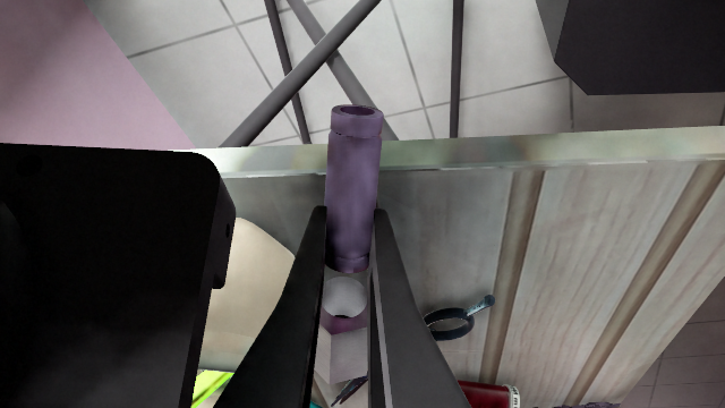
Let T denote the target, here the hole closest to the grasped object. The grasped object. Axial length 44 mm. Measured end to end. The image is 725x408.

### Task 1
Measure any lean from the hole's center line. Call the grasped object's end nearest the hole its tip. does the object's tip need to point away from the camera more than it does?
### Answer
yes
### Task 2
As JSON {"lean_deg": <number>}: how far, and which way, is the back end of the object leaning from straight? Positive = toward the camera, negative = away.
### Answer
{"lean_deg": -25}
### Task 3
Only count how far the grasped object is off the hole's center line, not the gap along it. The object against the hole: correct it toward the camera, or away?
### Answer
toward the camera
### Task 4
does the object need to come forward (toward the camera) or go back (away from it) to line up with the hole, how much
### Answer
forward, 2 mm
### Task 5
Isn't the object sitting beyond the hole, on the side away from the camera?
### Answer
Yes
